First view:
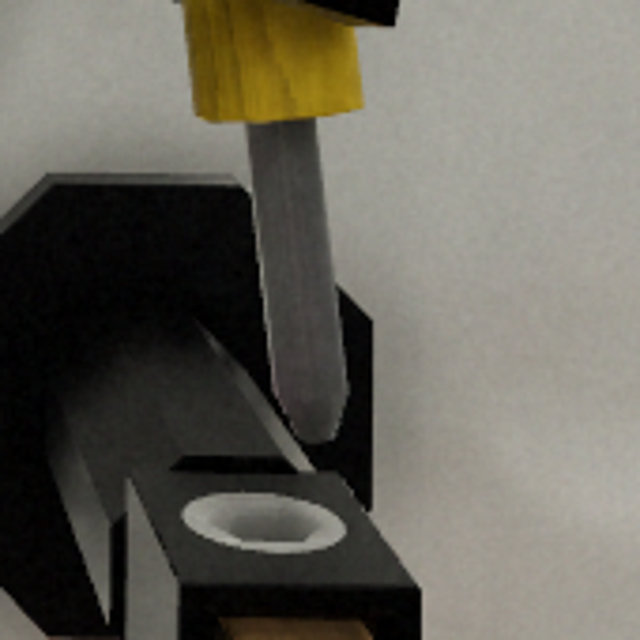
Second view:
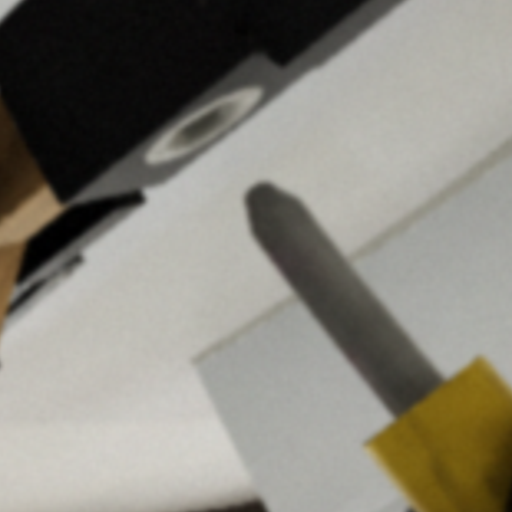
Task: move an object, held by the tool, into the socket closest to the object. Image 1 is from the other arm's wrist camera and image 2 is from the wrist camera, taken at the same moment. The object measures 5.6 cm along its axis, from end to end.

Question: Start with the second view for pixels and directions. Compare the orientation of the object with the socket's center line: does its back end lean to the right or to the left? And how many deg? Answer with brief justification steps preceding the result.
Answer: Leading end at (254, 188)
30 mm back along its center line: (433, 414)
If it were straight, that would be at (415, 422)
The difference has a component of 18.4 px to the right
At about 9.91 px/mm, that's 18.4 / 9.91 = 1.9 mm
Its back end leans asin(1.9 / 30) = 4° that way, so its leading end points to the left
So: right, 4 degrees
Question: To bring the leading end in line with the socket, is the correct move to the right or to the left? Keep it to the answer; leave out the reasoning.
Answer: left
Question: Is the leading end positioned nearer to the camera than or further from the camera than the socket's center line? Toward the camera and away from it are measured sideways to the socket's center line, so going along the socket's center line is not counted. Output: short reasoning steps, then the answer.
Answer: The second view: leading end at (254, 188), socket at (204, 126)
The first view: leading end at (316, 440), socket at (263, 521)
Let g be the gap along the axis, d the offset away from the second view's camera, and s the offset to the right in the second view
s ≈ 0.8 mm
In the second view it looks 8.4 mm out along the axis: 0.97 g + 0.22 d = 8.4
In the first view it looks 4.5 mm across the axis (right is positive): 0.97 d + 0.24 s = 4.5
Solving: g = 7.7 mm, d = 4.4 mm
So: further
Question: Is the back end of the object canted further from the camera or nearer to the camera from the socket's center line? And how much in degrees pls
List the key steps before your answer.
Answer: If it were straight, the object would be seen about 82° from end-on
It's seen about 74° from end-on
Its back end leans 82 - 74 = 8° nearer to the camera, so its leading end points further from the camera
So: nearer, 8 degrees
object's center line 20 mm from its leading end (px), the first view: (289, 207)
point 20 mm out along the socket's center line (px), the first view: (265, 294)
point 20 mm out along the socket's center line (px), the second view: (312, 289)
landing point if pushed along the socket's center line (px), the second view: (216, 129)
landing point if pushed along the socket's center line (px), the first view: (315, 527)
